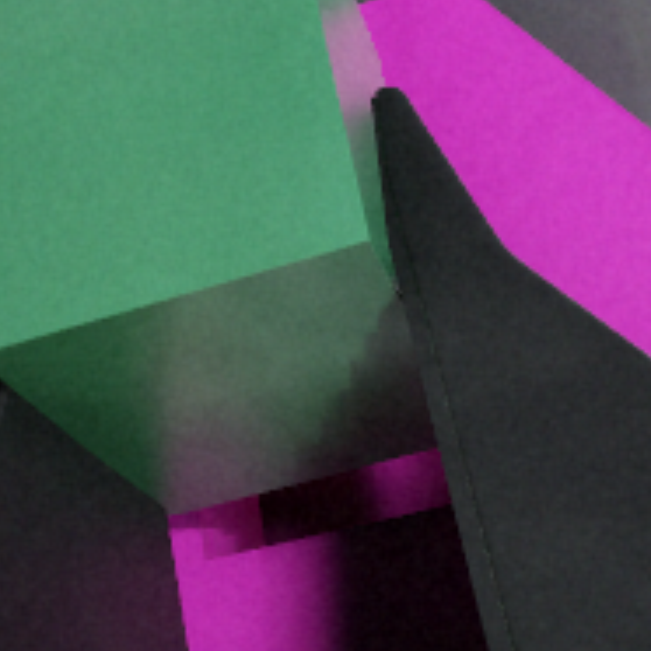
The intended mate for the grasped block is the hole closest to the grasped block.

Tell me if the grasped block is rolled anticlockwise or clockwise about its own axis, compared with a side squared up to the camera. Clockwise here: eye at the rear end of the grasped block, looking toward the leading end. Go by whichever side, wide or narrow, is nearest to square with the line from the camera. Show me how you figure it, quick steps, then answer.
Across its leading end, its midline runs from (141, 316) to (422, 234)
Square to the camera, that would run from (155, 358) to (403, 193)
So it's rolled about 20° clockwise
Answer: clockwise

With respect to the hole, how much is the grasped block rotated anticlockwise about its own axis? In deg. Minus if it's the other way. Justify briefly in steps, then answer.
Across its leading end, its midline runs from (141, 316) to (422, 234)
Matched to the hole, that would run from (141, 314) to (422, 236)
So it's rolled about 1° anticlockwise
Answer: 1

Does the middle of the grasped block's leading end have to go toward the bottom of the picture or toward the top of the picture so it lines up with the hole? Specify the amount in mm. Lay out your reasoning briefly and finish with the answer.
Leading end at (278, 276), hole at (314, 325)
Gap along the axis ≈ 8.0 mm
Pushed straight in, it lands at (303, 313)
Its miss has a component of 14.0 px toward the top of the picture
Scale that way ≈ 9.85 px/mm
Offset = 14.0 / 9.85 = 1.4 mm
Answer: 1.4 mm down
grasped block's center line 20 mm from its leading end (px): (205, 165)
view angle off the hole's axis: 28°
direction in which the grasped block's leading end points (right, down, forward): [0.32, 0.40, 0.86]
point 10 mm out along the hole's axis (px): (283, 279)
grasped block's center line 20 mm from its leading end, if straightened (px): (203, 164)
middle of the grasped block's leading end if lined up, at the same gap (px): (290, 289)
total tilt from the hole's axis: 1°
